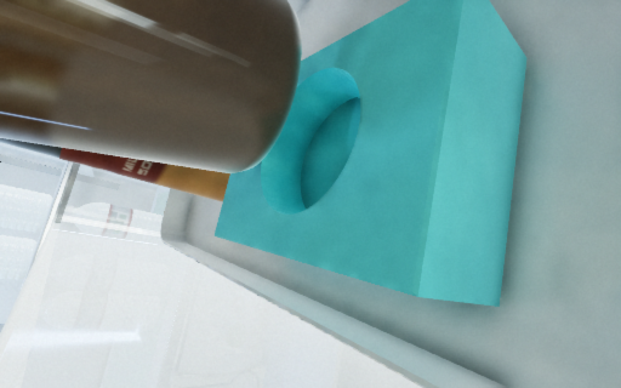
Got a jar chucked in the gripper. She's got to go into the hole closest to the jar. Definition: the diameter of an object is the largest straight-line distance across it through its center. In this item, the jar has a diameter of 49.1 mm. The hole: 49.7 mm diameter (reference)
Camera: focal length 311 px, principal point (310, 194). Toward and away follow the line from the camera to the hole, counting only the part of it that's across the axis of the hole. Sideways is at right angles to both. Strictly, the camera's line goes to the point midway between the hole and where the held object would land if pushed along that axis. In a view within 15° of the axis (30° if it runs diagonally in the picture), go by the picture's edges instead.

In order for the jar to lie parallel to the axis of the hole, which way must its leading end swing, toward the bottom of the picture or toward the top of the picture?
down
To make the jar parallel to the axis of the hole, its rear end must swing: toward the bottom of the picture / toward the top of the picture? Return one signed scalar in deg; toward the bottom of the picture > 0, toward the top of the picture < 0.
-9
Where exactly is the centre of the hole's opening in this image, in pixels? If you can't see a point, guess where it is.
(302, 140)
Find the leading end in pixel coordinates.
(259, 90)
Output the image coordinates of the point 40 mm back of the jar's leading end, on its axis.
(87, 32)
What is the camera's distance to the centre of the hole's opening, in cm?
10.3 cm
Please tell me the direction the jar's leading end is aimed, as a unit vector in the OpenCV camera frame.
[0.80, 0.11, 0.59]
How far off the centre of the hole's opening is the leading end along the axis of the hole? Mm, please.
20.1 mm
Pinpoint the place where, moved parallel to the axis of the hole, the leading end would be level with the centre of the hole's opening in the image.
(312, 119)
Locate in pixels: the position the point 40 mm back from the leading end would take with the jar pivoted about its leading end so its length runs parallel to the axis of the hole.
(94, 1)
